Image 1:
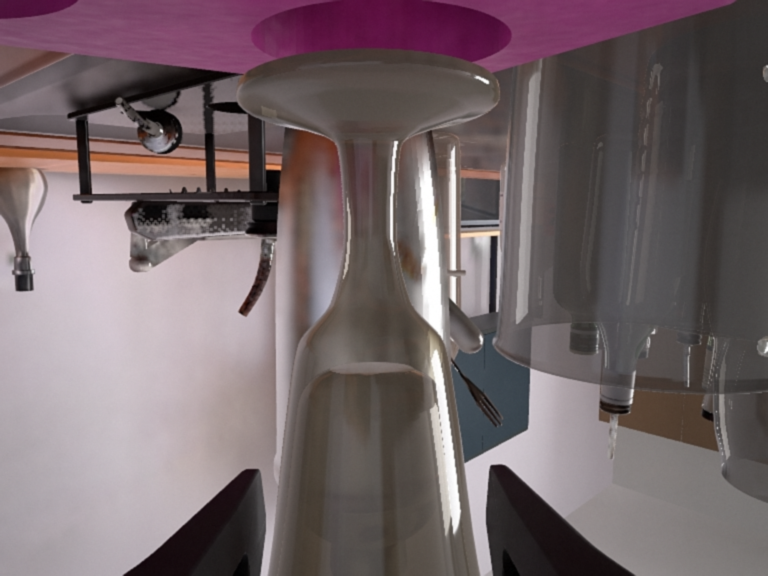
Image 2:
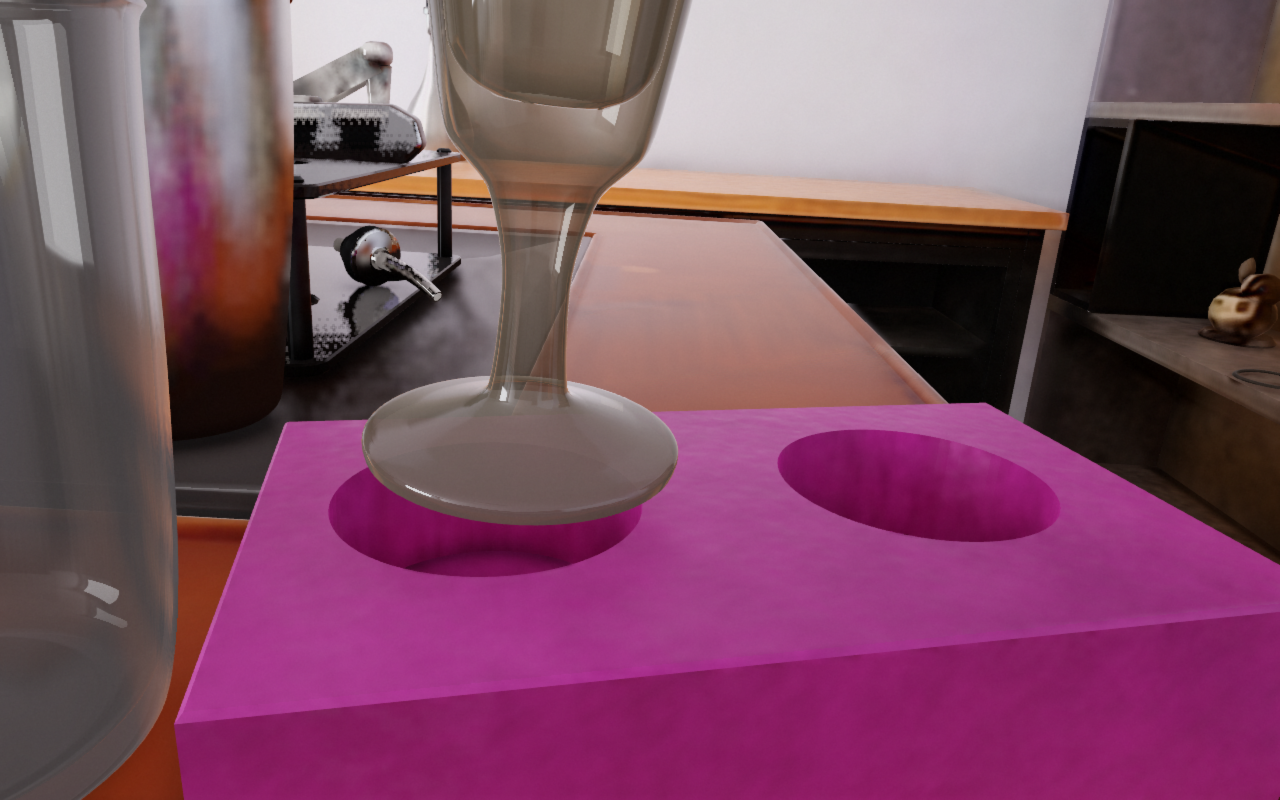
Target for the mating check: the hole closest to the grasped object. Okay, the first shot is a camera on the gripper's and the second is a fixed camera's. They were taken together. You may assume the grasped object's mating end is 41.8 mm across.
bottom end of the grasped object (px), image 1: [368, 92]
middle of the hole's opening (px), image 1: [381, 43]
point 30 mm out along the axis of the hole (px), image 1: [381, 223]
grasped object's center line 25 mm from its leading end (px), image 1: [370, 247]
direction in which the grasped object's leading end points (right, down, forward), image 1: [-0.01, -1.00, -0.06]
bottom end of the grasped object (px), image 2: [523, 447]
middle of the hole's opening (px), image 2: [489, 498]
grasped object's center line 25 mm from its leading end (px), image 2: [534, 266]
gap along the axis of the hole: 8.7 mm
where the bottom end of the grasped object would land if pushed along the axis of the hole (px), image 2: [522, 506]
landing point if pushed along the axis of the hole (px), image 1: [368, 35]
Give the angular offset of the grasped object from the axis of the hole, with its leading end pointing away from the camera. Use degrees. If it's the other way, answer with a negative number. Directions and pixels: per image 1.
4
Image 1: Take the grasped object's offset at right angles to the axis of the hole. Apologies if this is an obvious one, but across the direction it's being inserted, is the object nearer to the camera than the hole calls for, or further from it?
nearer
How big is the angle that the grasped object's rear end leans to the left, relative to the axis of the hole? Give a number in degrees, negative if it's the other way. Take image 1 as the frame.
0
